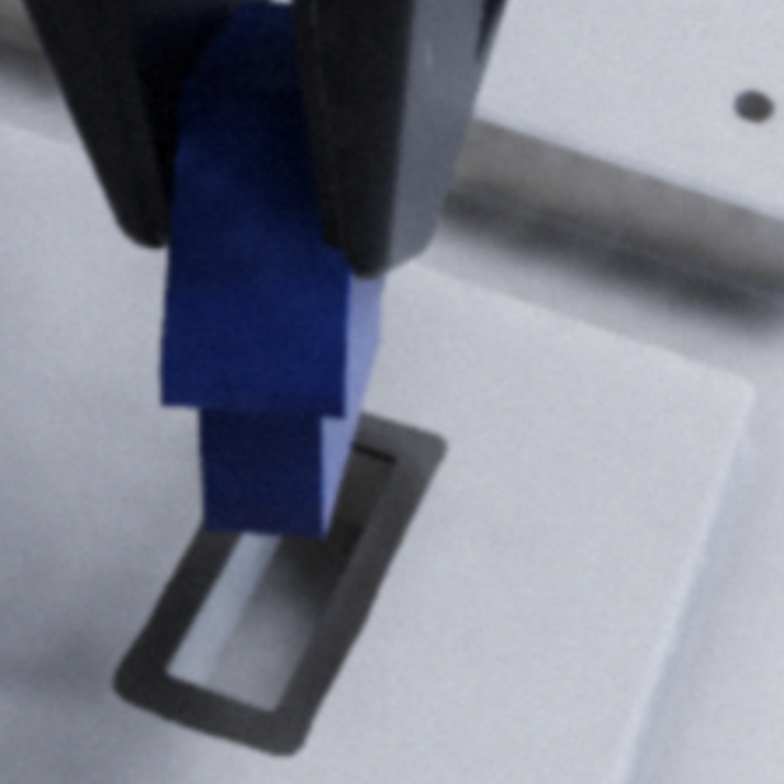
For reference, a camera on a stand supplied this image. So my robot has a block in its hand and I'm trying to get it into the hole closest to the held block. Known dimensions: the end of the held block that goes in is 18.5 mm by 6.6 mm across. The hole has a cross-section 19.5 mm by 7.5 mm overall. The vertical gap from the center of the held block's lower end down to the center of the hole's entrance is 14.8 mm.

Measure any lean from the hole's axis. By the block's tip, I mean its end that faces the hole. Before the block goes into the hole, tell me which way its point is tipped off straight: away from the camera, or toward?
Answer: Toward

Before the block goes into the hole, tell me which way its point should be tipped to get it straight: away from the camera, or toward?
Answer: Away

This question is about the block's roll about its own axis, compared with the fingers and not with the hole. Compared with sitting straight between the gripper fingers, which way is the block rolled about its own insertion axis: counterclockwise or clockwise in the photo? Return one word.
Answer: counterclockwise

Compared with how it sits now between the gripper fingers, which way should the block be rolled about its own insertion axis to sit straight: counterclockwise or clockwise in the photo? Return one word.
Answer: clockwise

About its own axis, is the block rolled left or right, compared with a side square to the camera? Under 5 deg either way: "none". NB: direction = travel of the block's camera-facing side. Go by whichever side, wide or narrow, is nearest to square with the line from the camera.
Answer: left

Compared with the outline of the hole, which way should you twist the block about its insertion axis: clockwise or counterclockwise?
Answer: Twist it clockwise.

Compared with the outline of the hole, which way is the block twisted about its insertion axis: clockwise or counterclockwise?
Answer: It's twisted counterclockwise.

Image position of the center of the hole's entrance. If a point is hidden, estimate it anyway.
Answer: [287, 560]

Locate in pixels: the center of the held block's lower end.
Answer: [298, 428]

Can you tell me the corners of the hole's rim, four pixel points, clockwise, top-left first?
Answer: [299, 422], [401, 458], [274, 715], [160, 673]

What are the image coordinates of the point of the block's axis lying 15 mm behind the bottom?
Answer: [293, 214]

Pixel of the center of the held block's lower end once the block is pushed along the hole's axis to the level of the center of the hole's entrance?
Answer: [297, 554]

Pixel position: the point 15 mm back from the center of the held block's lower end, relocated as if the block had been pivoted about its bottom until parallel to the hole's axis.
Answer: [299, 275]

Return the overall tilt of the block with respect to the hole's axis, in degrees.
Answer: 19
